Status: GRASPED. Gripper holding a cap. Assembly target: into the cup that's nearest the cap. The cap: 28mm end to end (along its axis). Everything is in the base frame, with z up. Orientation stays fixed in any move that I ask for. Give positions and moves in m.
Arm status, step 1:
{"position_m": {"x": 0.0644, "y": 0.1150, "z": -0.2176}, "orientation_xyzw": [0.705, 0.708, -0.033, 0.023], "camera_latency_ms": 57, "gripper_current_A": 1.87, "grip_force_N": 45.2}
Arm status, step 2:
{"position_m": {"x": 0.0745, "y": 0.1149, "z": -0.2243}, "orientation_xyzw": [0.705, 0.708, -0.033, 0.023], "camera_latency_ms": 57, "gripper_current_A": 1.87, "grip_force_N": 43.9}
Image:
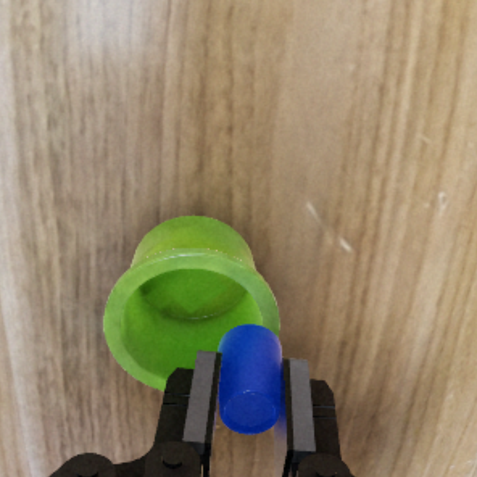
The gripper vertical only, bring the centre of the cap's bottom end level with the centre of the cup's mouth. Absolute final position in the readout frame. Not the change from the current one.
{"x": 0.0745, "y": 0.1149, "z": -0.2277}

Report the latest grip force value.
43.9 N

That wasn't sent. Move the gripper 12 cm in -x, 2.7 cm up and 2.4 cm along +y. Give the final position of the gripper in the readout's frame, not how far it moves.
{"x": -0.0455, "y": 0.1389, "z": -0.1973}
